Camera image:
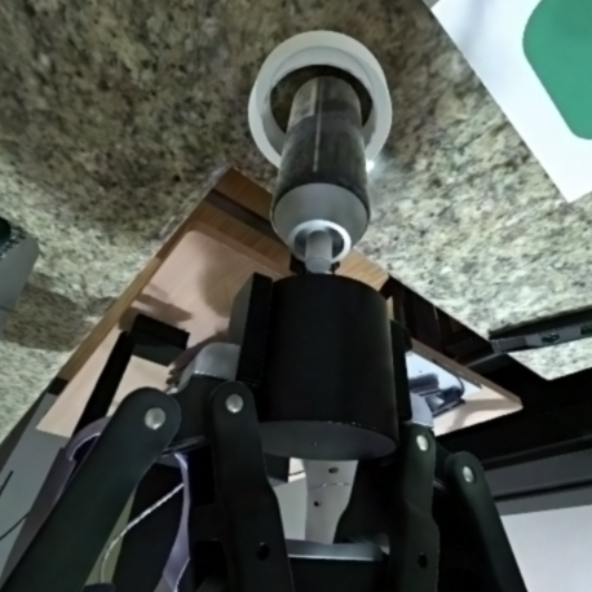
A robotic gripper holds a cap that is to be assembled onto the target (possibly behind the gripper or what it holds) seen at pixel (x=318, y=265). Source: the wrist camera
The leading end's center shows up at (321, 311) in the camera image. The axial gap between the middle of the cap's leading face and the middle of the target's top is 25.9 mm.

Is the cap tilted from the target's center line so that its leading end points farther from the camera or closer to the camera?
Closer

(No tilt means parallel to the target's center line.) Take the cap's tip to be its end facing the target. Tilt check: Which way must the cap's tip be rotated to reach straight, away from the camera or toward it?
The tip must be rotated 5.0° away from the camera.

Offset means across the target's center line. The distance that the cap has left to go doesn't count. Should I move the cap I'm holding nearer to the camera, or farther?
I should move it farther.

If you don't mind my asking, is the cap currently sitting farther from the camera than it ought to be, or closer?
closer

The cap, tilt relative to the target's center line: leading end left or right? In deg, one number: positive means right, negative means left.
0.7

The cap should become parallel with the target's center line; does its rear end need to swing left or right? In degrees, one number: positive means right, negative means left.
0.7
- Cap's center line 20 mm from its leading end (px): (319, 360)
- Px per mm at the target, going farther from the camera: 1.5
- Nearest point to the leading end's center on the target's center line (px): (315, 314)
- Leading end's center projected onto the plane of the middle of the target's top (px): (323, 262)
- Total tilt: 5.0°
